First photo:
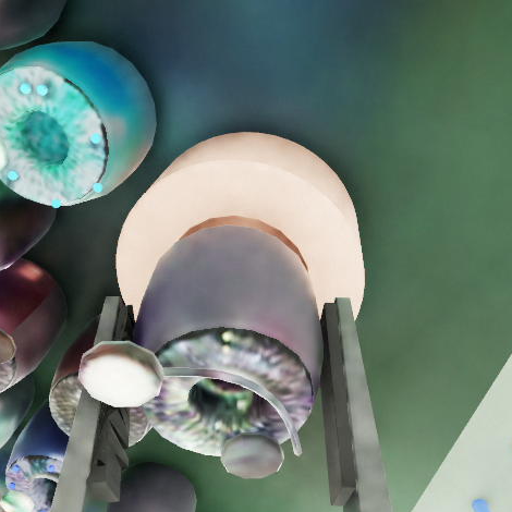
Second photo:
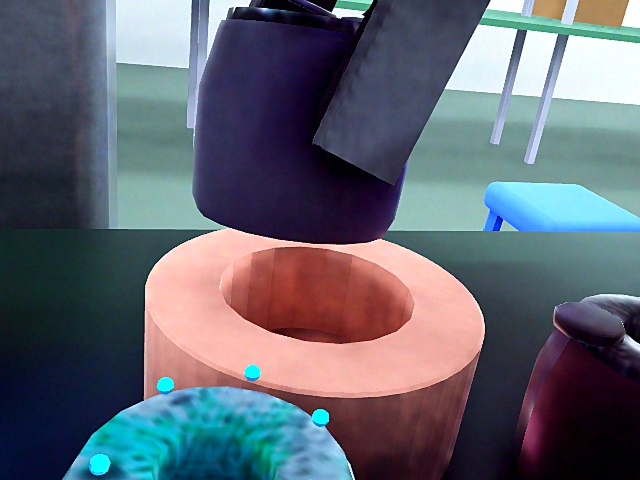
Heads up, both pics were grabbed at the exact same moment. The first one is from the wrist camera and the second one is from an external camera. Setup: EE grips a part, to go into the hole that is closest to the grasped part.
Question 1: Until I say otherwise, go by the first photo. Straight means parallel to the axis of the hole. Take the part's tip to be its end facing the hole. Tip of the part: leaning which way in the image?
Left
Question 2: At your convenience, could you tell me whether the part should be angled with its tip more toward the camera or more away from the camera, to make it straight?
Away
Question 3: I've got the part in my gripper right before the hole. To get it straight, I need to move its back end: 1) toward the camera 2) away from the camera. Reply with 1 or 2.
1
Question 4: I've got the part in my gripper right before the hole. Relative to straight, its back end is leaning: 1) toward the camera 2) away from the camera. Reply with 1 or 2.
2
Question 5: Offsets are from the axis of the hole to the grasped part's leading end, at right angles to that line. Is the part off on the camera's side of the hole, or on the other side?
the camera's side
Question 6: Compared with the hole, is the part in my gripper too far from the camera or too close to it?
It's too close to the camera.
